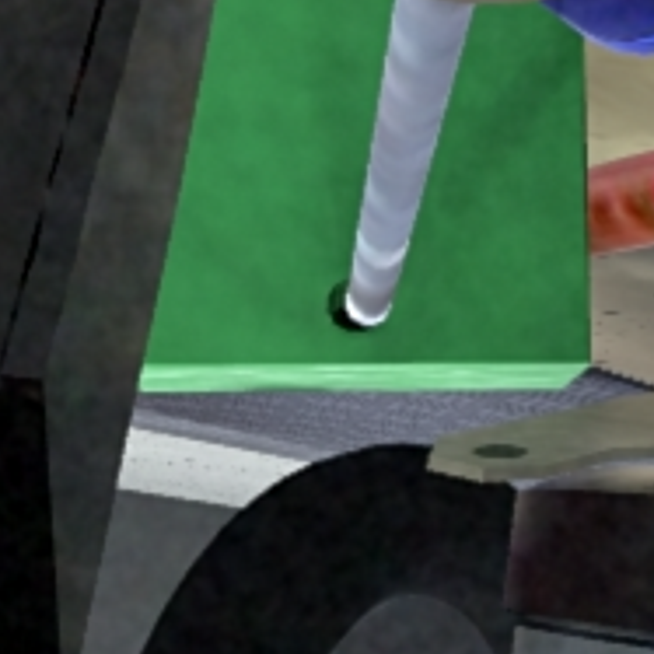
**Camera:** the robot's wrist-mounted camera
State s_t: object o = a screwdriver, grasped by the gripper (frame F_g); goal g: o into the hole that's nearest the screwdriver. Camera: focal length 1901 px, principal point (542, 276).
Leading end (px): (368, 304)
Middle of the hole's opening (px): (355, 305)
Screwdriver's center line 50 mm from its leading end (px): (400, 207)
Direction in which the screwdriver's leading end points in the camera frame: [-0.15, 0.21, 0.97]
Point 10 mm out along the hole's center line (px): (355, 293)
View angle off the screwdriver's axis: 11.8°

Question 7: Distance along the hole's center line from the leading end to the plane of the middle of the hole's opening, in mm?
Hard to tell from nearly end-on: about 0 to 19 mm. A side view would help.
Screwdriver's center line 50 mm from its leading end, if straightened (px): (375, 235)
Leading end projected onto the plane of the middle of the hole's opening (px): (368, 306)

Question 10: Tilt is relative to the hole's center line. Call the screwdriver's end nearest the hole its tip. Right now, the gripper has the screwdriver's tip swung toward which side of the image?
Left

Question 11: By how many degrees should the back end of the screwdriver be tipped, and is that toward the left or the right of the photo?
2.8°, toward the left.

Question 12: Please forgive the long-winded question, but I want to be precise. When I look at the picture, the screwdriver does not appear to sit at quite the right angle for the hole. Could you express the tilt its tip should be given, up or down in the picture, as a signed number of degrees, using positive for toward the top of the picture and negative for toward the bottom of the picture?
+3.4°

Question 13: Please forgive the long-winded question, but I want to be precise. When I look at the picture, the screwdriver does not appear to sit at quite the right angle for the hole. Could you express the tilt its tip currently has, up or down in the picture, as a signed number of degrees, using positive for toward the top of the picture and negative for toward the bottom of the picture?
-3.4°
